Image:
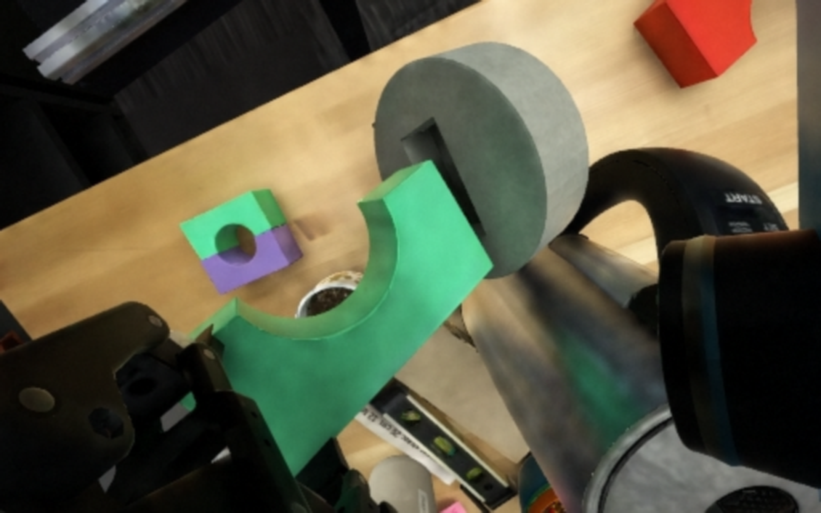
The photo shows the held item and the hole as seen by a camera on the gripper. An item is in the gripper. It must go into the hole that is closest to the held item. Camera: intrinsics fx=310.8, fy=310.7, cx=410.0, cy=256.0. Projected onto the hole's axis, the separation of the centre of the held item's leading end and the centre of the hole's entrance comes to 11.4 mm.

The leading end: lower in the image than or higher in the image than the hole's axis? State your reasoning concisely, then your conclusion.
Leading end at [446, 217], hole at [441, 186]
Gap along the axis ≈ 11.4 mm
Pushed straight in, it lands at [458, 209]
Its miss has a component of 28.5 px toward the bottom of the picture
Scale that way ≈ 1.58 px/mm
Offset = 28.5 / 1.58 = 18.0 mm
Answer: Lower
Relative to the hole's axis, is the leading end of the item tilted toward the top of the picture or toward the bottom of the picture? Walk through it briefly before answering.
Leading end at [446, 217]
50 mm back along its center line: [388, 270]
If it were straight, that would be at [383, 257]
The difference has a component of 14.4 px toward the bottom of the picture
At about 1.8 px/mm, that's 14.4 / 1.8 = 8.0 mm
Its rear end leans asin(8.0 / 50) = 9° that way, so its leading end points toward the top of the picture
Answer: Up
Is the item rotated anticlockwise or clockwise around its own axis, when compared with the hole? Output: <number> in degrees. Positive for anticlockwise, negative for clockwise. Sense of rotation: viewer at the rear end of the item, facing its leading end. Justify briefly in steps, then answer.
Across its leading end, its midline runs from [413, 164] to [474, 263]
Matched to the hole, that would run from [411, 165] to [477, 263]
So it's rolled about 5° clockwise
Answer: -5
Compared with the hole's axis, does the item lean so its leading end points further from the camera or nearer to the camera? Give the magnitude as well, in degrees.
Nearer, 6°
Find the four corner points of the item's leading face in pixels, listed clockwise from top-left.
[398, 169], [431, 157], [494, 266], [456, 260]
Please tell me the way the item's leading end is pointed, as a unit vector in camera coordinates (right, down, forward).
[0.69, -0.64, 0.34]
